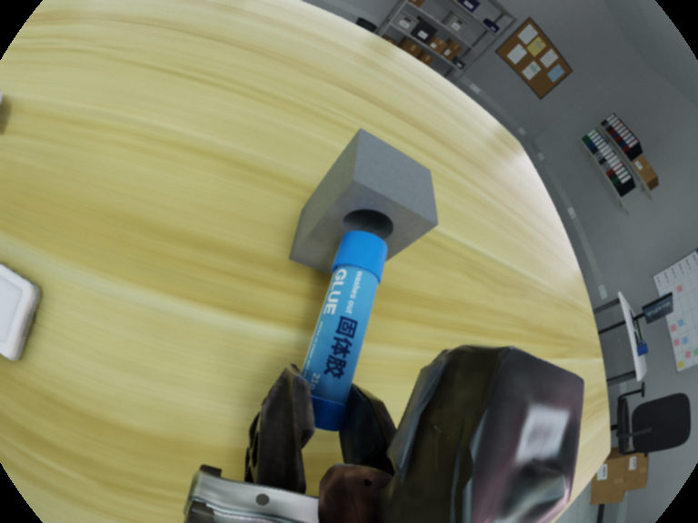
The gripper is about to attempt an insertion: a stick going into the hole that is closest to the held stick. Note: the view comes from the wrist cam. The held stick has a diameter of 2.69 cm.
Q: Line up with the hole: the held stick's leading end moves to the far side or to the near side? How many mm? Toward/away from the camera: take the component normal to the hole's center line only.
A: Near side, 8.5 mm
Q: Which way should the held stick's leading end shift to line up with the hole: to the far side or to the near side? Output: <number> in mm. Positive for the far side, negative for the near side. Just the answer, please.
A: -8.5
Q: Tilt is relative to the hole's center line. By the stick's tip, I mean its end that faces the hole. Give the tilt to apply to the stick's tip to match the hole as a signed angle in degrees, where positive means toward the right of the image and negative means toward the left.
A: -9.9°
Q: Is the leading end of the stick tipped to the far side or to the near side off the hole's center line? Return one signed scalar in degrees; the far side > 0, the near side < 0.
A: -4.1
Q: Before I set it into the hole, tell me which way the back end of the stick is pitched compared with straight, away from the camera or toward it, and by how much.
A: Away from the camera by 4.1°
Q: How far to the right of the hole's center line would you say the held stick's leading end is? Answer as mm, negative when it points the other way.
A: -0.6
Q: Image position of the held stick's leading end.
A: (364, 244)
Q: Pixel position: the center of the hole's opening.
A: (367, 226)
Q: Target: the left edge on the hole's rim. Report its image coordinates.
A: (341, 224)
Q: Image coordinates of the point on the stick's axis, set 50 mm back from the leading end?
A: (339, 329)
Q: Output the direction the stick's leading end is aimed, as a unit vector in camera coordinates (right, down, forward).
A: [0.27, -0.85, 0.45]
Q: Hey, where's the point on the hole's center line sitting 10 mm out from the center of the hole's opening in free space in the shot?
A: (366, 241)
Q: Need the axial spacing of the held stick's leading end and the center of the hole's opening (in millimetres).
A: 5.7 mm
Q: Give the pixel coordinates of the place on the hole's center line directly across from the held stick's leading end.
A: (366, 235)
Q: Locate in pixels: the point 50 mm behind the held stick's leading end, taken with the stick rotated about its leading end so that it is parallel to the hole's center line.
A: (357, 330)
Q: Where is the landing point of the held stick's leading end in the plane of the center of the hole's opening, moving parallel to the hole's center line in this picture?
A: (365, 236)
